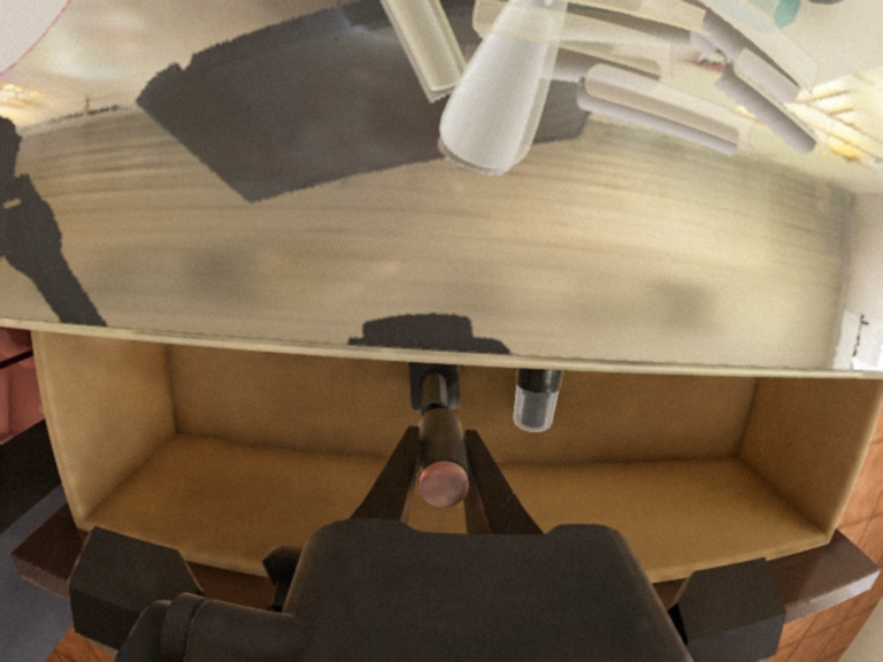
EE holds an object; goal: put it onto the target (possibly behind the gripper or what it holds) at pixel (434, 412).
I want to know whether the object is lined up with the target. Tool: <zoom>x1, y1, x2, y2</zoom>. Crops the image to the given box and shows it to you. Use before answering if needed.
<zoom>380, 360, 530, 510</zoom>
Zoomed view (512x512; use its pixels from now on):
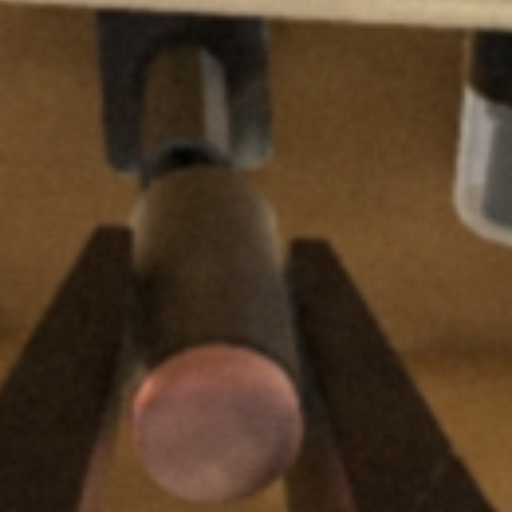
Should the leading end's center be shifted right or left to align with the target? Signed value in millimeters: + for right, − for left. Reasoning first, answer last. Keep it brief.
Leading end at (202, 232), target at (186, 179)
Gap along the axis ≈ 24.5 mm
Pushed straight on, it lands at (199, 154)
Its miss has a component of 13.8 px right
Scale that way ≈ 7.56 px/mm
Offset = 13.8 / 7.56 = 1.8 mm
So: -1.8
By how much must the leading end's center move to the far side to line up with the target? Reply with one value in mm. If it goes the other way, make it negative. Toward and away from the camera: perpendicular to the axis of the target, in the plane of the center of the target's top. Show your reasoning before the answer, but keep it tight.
Leading end at (202, 232), target at (186, 179)
Gap along the axis ≈ 24.5 mm
Pushed straight on, it lands at (199, 154)
Its miss has a component of 25.1 px to the near side
Scale that way ≈ 6.88 px/mm
Offset = 25.1 / 6.88 = 3.6 mm
So: 3.6
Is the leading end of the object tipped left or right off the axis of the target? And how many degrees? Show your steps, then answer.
Leading end at (202, 232)
30 mm back along its center line: (211, 351)
If it were straight, that would be at (208, 357)
The difference has a component of 3.6 px right
At about 10.05 px/mm, that's 3.6 / 10.05 = 0.4 mm
Its back end leans asin(0.4 / 30) = 1° that way, so its leading end points left
So: left, 1 deg
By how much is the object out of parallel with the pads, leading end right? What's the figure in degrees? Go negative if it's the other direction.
0
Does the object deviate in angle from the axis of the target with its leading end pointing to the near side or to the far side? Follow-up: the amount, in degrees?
far side, 1 deg
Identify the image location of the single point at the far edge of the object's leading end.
(204, 296)
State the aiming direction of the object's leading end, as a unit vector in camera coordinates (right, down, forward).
[-0.03, -0.20, 0.98]
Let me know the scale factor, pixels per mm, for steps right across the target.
7.5
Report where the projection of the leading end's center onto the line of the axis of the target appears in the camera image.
(187, 260)
